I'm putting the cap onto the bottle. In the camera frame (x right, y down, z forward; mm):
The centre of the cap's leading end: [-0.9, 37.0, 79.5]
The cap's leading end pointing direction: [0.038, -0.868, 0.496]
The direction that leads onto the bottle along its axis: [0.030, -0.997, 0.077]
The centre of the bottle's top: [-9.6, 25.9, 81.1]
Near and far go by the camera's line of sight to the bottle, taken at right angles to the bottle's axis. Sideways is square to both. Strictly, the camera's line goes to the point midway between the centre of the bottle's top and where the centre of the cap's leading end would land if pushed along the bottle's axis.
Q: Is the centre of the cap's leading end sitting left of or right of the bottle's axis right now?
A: right
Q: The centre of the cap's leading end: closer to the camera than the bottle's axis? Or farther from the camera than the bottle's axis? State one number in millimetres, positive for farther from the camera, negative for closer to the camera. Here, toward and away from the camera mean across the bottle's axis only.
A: -1.2
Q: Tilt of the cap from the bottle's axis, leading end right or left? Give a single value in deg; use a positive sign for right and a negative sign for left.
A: 1.9
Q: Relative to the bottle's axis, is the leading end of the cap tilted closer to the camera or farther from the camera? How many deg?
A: farther, 25.3°
